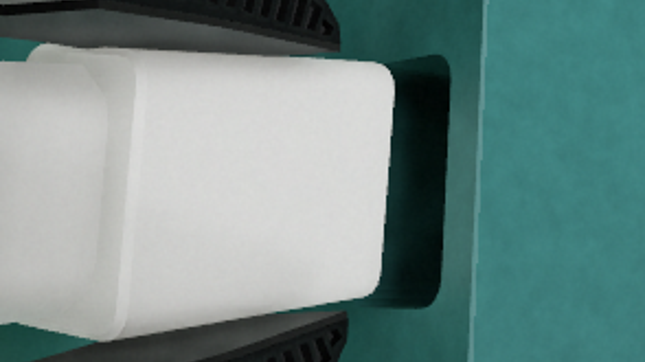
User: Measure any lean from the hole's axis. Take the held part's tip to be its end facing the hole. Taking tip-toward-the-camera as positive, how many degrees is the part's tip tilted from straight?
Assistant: -17 degrees
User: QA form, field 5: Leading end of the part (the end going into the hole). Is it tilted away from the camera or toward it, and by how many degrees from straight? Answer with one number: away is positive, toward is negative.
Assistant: 17°
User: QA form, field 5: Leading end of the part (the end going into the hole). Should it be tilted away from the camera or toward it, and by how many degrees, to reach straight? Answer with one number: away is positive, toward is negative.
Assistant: -17°
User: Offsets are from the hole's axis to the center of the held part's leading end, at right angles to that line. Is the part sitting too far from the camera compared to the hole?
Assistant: Yes
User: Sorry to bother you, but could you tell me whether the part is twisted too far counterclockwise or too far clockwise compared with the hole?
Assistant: Clockwise
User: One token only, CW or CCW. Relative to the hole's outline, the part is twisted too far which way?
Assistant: CW
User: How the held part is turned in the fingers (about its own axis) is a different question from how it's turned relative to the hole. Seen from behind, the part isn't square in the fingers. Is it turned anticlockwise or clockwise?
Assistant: clockwise
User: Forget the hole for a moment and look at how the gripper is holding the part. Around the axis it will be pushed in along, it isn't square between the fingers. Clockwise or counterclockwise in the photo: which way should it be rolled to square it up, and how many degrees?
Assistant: counterclockwise, 8 degrees
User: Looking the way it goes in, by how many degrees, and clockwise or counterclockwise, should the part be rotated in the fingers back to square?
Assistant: It should be rotated 8° counterclockwise back to square.
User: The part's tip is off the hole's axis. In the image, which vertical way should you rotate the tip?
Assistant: Down
